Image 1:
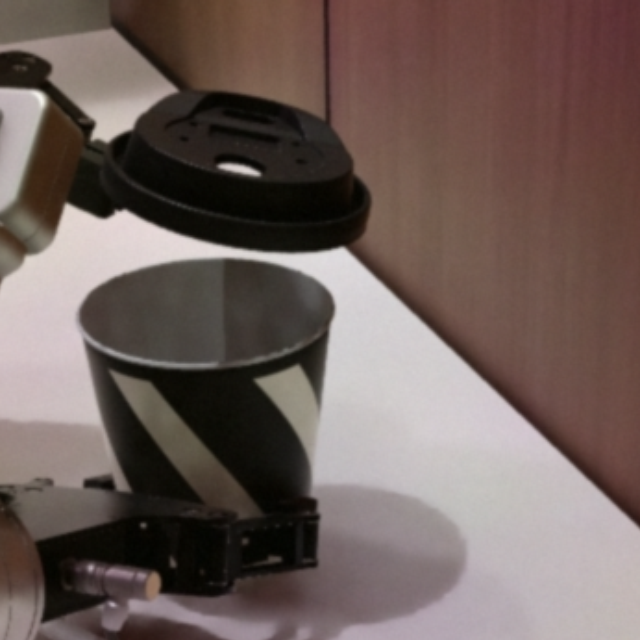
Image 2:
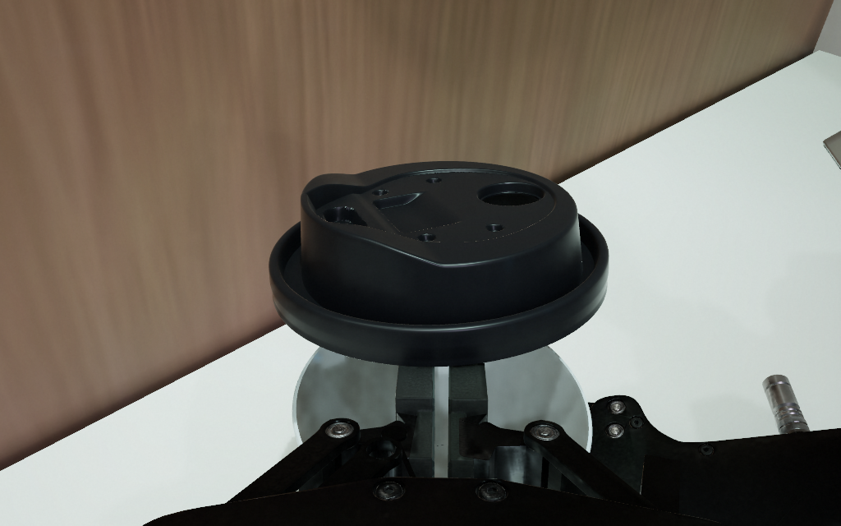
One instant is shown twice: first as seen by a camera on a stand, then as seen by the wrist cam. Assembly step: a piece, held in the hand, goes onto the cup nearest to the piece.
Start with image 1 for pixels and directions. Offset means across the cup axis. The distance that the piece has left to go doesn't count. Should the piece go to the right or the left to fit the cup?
It should go to the left.
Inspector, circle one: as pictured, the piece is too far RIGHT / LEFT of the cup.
Right
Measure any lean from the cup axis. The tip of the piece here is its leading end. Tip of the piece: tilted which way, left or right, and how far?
13° to the left
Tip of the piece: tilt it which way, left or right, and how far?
13° to the right
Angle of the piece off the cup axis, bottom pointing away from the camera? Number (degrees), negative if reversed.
-1
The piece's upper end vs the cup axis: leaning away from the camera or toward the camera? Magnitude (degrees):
away, 1°
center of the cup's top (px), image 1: (205, 308)
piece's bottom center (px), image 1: (234, 198)
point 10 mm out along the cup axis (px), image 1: (204, 281)
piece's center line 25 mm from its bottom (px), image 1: (248, 127)
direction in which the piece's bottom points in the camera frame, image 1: [-0.19, 0.89, 0.41]
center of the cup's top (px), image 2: (443, 400)
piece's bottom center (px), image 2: (438, 273)
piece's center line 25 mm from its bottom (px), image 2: (435, 186)
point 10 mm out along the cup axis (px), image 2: (446, 376)
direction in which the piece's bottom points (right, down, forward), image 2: [0.04, 0.90, 0.44]
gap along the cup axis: 39 mm
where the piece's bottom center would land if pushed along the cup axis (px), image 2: (427, 374)
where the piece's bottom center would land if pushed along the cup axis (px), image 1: (238, 307)
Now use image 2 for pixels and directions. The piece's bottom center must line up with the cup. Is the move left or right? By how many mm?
right, 6 mm
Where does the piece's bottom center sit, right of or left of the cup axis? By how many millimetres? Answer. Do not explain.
left, 6 mm
